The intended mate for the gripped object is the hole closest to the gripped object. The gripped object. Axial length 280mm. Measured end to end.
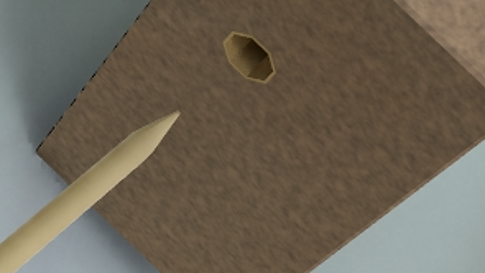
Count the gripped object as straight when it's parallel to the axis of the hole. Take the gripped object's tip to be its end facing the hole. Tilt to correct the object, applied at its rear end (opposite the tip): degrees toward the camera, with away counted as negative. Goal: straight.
-22°
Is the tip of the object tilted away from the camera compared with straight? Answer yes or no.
yes
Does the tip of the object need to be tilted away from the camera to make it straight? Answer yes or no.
no
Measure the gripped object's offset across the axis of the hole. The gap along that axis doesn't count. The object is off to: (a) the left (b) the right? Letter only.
a
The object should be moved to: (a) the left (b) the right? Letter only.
b
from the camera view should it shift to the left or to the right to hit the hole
to the right
